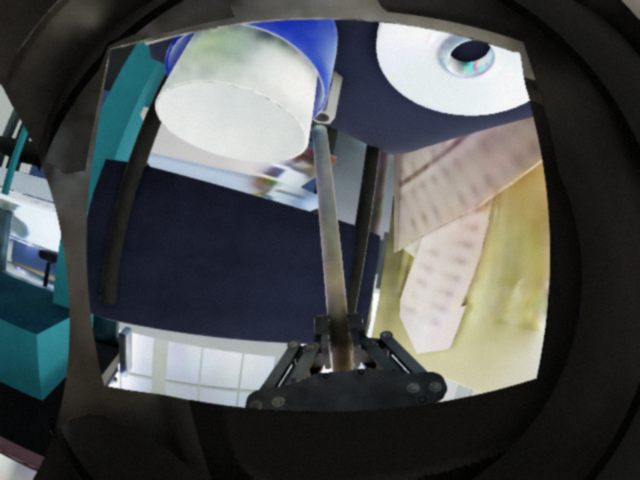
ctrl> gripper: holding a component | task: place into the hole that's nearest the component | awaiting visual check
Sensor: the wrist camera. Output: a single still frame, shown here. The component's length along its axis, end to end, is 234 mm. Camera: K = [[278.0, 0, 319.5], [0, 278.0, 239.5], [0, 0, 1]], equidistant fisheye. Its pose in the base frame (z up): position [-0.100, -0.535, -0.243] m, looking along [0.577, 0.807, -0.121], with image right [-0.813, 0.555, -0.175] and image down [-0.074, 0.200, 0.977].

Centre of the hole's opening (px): [321, 117]
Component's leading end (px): [319, 129]
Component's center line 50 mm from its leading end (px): [324, 176]
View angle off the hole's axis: 58 deg
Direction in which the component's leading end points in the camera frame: [-0.08, -0.93, 0.35]
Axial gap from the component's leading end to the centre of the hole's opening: 12.7 mm
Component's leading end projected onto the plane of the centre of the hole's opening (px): [321, 117]
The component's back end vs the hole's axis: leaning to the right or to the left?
Right
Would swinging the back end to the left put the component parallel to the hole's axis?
Yes
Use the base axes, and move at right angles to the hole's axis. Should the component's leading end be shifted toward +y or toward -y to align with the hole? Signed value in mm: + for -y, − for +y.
0.6
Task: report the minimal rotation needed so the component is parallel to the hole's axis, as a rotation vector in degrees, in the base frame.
[-3, 20, 0]
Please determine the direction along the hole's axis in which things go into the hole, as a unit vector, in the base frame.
[0.00, 0.00, -1.00]
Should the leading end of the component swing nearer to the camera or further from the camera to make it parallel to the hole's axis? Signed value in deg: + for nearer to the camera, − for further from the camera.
15
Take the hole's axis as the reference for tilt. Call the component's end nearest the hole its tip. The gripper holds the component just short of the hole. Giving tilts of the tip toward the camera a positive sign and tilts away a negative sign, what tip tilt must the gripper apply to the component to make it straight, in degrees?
+15°
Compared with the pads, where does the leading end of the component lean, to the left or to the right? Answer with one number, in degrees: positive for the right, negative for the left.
0
